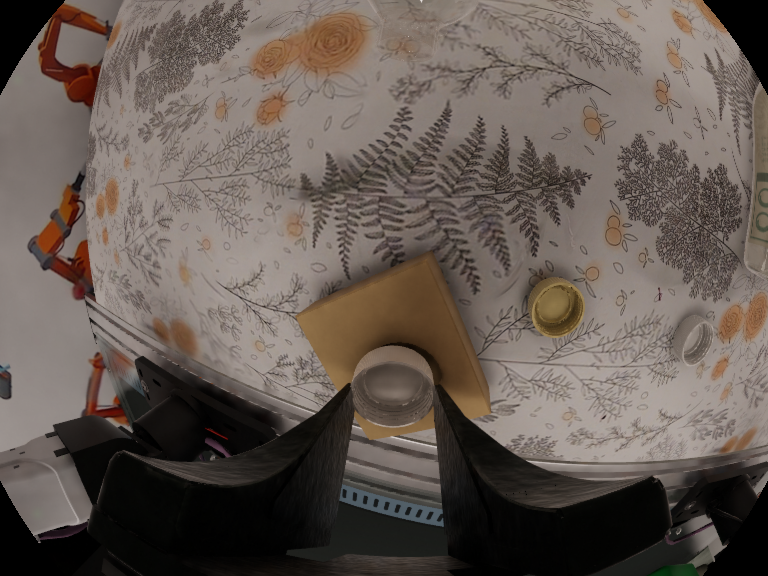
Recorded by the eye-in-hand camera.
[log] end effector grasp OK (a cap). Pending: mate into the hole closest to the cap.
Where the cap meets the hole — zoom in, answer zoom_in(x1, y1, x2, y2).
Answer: zoom_in(310, 260, 500, 450)
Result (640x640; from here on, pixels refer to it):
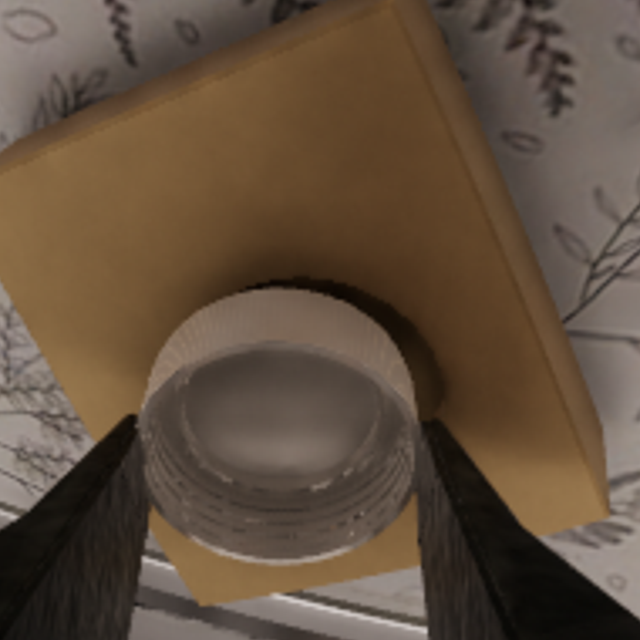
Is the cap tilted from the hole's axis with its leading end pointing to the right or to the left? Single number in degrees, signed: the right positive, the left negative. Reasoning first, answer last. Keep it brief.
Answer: Leading end at (281, 396)
10 mm back along its center line: (278, 435)
If it were straight, that would be at (265, 434)
The difference has a component of 12.9 px to the right
At about 6.94 px/mm, that's 12.9 / 6.94 = 1.9 mm
Its rear end leans asin(1.9 / 10) = 11° that way, so its leading end points to the left
So: -11
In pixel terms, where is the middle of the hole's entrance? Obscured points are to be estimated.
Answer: (313, 394)
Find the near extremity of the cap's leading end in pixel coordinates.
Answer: (319, 289)
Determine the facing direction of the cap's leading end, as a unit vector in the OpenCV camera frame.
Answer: [0.06, -0.30, 0.95]
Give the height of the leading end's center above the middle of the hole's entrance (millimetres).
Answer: 4.4 mm
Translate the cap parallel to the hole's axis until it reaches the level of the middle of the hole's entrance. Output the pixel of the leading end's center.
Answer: (287, 381)
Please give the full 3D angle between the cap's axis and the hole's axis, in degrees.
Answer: 11°
